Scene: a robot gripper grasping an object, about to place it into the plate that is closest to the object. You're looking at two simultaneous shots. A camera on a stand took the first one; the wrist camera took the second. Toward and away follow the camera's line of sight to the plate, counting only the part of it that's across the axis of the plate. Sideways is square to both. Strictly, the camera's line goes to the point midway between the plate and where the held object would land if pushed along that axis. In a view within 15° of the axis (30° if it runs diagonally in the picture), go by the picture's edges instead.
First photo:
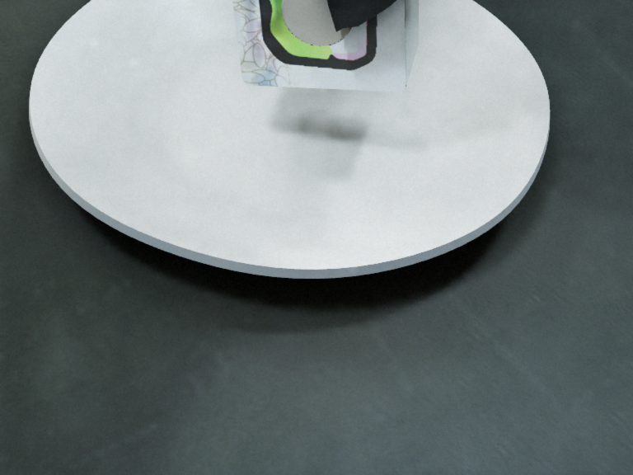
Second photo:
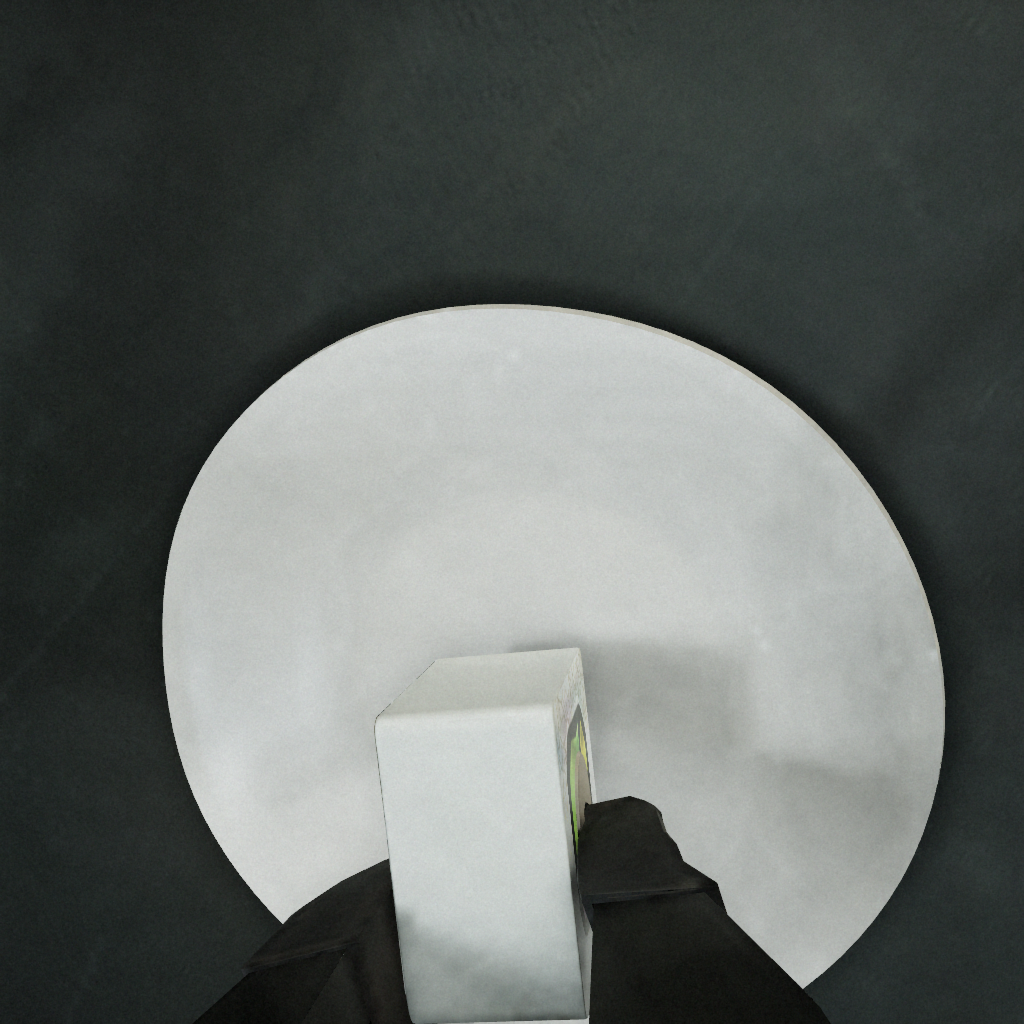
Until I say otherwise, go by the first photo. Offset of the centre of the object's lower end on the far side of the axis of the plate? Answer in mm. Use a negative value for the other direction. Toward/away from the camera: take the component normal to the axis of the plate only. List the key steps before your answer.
The first photo: leading end at (332, 66), plate at (294, 81)
The second photo: leading end at (522, 775), plate at (516, 707)
Let g be the gap along the axis, d the offset away from the first photo's camera, and s the offset to the right in the first photo
s ≈ 8.7 mm
In the first photo it looks 3.9 mm out along the axis: 0.8 g + 0.6 d - 0.01 s = 3.9
In the second photo it looks 8.0 mm out along the axis: 0.47 g - 0.64 d + 0.61 s = 8.0
Solving: g = 5.2 mm, d = -0.4 mm
So: -0.4
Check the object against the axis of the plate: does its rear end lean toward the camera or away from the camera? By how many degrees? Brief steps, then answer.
Leading end at (332, 66)
10 mm back along its center line: (330, 27)
If it were straight, that would be at (335, 30)
The difference has a component of 3.6 px away from the camera
At about 2.52 px/mm, that's 3.6 / 2.52 = 1.4 mm
Its rear end leans asin(1.4 / 10) = 8° that way, so its leading end points toward the camera
So: away, 8°
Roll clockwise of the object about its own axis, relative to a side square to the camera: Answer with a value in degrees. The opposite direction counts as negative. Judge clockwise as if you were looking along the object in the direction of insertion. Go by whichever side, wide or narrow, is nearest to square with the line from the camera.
13
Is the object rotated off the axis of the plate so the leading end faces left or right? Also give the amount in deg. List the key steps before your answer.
Leading end at (332, 66)
10 mm back along its center line: (330, 27)
If it were straight, that would be at (335, 30)
The difference has a component of 5.9 px left
At about 4.41 px/mm, that's 5.9 / 4.41 = 1.3 mm
Its rear end leans asin(1.3 / 10) = 7° that way, so its leading end points right
So: right, 7°
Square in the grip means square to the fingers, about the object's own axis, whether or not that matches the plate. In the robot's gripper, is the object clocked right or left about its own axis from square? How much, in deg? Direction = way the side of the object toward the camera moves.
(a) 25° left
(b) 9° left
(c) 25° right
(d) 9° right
b
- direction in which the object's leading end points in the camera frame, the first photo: [0.07, 0.80, 0.60]
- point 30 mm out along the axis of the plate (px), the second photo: (459, 802)
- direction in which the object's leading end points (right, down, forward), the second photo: [0.15, -0.07, 0.99]
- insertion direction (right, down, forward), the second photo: [0.24, -0.24, 0.94]
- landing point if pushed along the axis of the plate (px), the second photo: (530, 759)
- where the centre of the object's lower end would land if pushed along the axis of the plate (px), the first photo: (330, 85)
